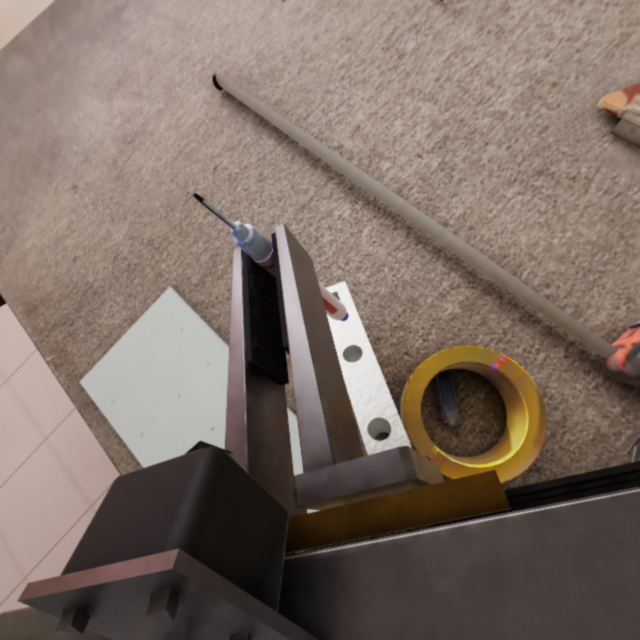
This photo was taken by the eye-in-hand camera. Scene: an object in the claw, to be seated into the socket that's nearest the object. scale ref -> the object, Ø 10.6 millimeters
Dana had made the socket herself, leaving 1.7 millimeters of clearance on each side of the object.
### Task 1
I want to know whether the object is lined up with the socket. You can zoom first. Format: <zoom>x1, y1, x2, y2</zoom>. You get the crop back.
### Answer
<zoom>260, 250, 410, 400</zoom>
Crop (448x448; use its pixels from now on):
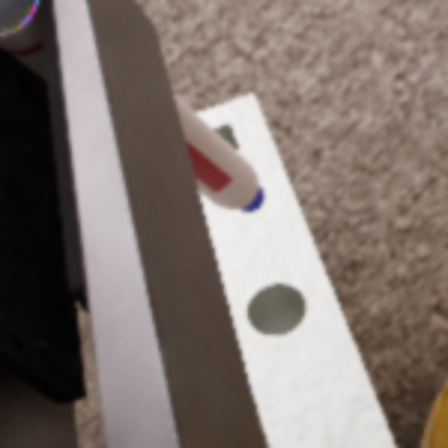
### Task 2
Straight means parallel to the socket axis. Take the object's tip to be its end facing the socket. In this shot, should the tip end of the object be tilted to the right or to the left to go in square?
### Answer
It should be tilted to the left.
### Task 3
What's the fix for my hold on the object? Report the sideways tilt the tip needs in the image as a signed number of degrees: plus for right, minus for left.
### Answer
-13.9°
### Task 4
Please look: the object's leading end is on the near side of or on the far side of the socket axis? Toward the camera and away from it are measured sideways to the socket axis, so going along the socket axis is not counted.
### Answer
far side
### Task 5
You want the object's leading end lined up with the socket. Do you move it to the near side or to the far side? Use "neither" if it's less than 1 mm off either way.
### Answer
near side
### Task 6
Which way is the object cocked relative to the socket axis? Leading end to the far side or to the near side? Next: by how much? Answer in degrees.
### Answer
15.5° to the far side
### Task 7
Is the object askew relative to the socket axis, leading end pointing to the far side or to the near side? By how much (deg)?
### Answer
15.5° to the far side
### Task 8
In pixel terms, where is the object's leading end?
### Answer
[250, 198]
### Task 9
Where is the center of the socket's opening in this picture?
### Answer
[276, 309]
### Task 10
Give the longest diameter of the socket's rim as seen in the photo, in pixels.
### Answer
61
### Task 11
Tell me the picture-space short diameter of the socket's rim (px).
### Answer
51
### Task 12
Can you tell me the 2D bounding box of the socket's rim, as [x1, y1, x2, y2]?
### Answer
[247, 283, 306, 335]
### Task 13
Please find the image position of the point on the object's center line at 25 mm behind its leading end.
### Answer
[203, 160]
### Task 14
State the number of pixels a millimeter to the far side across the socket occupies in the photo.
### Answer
3.7
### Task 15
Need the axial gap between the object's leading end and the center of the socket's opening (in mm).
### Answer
40.1
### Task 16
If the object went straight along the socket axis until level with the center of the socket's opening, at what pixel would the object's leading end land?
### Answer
[284, 299]
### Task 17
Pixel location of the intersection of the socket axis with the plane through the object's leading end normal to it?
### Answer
[241, 209]
